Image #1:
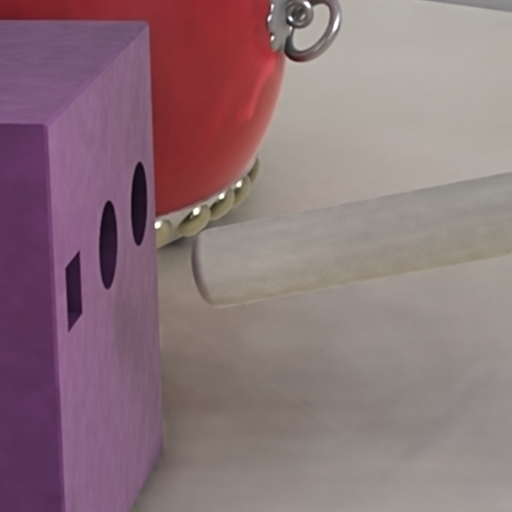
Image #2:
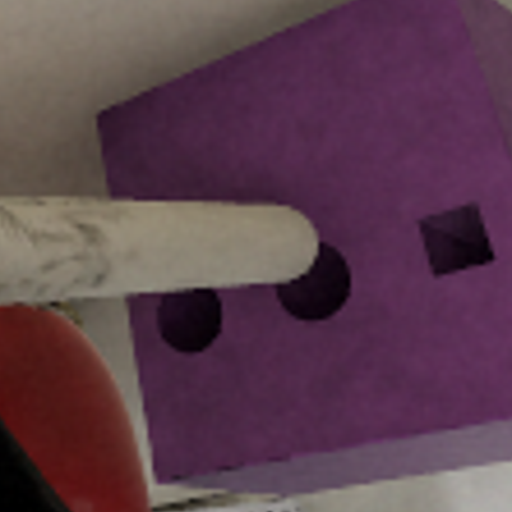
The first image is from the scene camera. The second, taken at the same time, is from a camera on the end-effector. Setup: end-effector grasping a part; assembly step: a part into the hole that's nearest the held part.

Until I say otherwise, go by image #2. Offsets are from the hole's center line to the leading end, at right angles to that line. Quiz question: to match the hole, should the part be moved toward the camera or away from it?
Away from it
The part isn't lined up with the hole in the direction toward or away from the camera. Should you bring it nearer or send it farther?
Farther
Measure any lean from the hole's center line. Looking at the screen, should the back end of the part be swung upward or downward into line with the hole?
upward
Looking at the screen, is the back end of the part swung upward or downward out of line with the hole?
downward
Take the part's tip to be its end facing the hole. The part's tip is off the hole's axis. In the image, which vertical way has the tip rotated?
Up
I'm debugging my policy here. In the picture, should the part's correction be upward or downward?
Downward
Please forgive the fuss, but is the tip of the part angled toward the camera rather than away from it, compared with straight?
No
